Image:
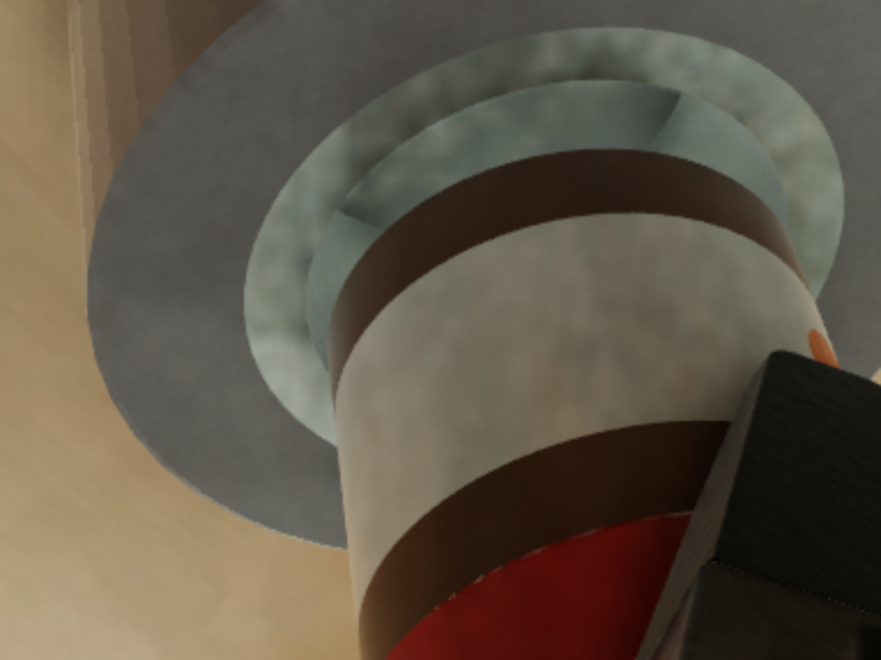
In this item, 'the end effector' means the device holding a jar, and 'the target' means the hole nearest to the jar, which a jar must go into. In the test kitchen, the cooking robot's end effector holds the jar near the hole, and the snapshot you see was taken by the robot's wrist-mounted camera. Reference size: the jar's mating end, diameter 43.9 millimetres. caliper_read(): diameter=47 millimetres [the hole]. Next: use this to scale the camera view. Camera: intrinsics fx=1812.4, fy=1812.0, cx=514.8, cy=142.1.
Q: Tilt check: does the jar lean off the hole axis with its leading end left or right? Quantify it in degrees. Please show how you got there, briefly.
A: Leading end at (563, 313)
30 mm back along its center line: (628, 582)
If it were straight, that would be at (652, 576)
The difference has a component of 24.3 px left
At about 12.42 px/mm, that's 24.3 / 12.42 = 2.0 mm
Its rear end leans asin(2.0 / 30) = 4° that way, so its leading end points right
So: 4 degrees right

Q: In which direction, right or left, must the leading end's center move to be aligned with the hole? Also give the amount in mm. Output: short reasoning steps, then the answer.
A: Leading end at (563, 313), hole at (552, 275)
Gap along the axis ≈ 5.5 mm
Pushed straight in, it lands at (549, 273)
Its miss has a component of 1.9 px left
Scale that way ≈ 10.51 px/mm
Offset = 1.9 / 10.51 = 0.2 mm
So: 0.2 mm right

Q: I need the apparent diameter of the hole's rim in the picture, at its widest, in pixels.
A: 495

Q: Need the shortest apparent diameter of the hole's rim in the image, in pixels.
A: 341

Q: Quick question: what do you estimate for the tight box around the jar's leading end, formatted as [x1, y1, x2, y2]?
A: [331, 137, 788, 463]

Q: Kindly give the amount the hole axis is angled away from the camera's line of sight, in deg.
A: 47

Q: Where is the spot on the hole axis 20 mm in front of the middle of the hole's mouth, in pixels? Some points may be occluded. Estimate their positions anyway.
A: (606, 434)

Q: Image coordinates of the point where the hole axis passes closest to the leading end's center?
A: (566, 316)
